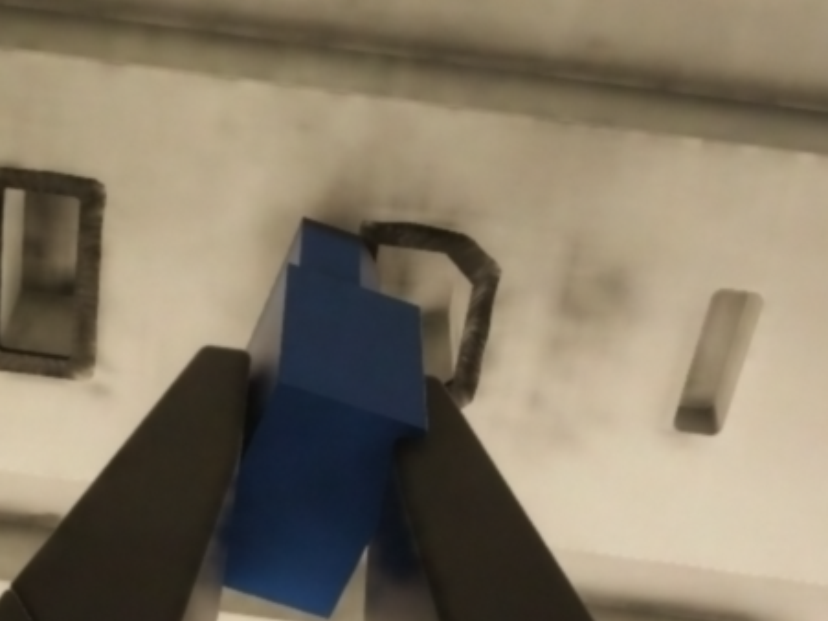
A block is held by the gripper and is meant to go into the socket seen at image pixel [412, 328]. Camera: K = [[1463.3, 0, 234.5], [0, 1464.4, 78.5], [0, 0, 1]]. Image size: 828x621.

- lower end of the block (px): (314, 305)
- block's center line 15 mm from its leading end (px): (309, 409)
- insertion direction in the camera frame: [0.09, -0.45, 0.89]
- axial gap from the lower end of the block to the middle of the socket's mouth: 3 mm
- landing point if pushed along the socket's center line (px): (316, 284)
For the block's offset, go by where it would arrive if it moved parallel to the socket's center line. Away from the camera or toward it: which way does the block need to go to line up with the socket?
away
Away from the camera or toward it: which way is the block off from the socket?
toward
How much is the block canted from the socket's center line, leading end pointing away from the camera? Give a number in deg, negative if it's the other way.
0.3
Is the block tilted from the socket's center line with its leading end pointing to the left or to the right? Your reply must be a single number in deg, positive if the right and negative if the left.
-0.5
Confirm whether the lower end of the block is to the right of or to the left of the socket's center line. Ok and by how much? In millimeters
left, 9 mm
